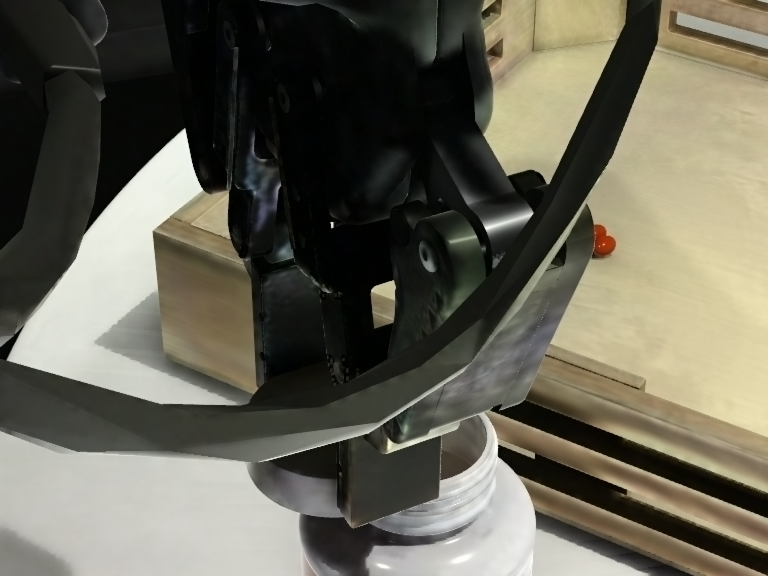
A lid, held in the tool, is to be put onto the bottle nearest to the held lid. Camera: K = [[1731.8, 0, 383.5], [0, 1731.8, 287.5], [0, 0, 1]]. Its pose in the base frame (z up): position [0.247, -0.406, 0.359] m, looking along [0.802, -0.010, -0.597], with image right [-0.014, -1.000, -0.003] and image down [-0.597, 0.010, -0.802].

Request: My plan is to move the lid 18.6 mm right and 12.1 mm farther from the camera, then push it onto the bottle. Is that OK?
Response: Yes. It's already straight, so go ahead.
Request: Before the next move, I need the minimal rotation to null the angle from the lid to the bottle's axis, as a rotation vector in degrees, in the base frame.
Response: [0, 0, 0]
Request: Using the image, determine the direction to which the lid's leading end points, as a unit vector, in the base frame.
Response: [0.01, 0.00, -1.00]
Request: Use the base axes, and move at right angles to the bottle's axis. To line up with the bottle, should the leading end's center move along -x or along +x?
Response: +x
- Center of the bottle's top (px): [418, 435]
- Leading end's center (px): [335, 454]
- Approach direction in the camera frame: [0.00, 0.80, 0.60]
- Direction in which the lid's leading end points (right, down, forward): [0.00, 0.80, 0.60]
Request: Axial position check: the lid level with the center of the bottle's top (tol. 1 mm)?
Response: No
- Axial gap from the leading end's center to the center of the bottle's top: 5.3 mm
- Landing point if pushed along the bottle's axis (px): [336, 471]
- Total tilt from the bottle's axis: 1°
